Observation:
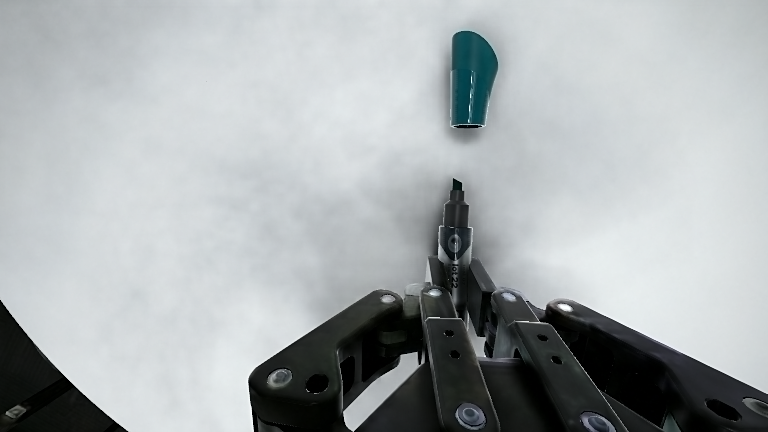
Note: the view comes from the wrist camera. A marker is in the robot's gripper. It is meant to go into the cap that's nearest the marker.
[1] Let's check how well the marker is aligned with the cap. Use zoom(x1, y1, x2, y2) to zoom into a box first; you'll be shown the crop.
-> zoom(370, 80, 540, 250)
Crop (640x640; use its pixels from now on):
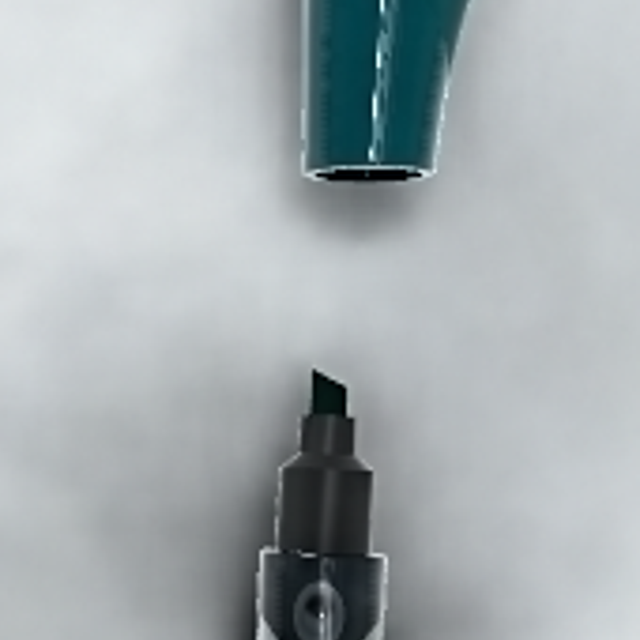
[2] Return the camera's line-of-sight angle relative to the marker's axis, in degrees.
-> 84
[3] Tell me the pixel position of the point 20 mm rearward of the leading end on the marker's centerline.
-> (317, 520)
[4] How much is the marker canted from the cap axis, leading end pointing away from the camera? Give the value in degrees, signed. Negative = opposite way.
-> 8
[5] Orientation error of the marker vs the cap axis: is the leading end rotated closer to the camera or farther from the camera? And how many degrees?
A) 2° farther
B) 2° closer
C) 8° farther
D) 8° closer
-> C
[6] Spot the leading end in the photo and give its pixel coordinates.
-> (324, 370)
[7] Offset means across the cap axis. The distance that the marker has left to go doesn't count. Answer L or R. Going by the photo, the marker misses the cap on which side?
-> L
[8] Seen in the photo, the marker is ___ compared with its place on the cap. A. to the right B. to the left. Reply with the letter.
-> B
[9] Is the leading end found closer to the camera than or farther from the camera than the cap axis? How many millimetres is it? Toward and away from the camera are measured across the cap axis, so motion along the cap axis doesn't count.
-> Hard to tell from this view: somewhere between 9 mm closer and 7 mm farther. A closer look or another angle would help.
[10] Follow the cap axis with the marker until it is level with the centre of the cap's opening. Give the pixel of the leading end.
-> (335, 176)
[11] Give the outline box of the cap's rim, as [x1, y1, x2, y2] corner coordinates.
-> [313, 168, 423, 181]
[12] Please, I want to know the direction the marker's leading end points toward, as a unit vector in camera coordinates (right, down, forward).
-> [0.04, -1.00, -0.02]
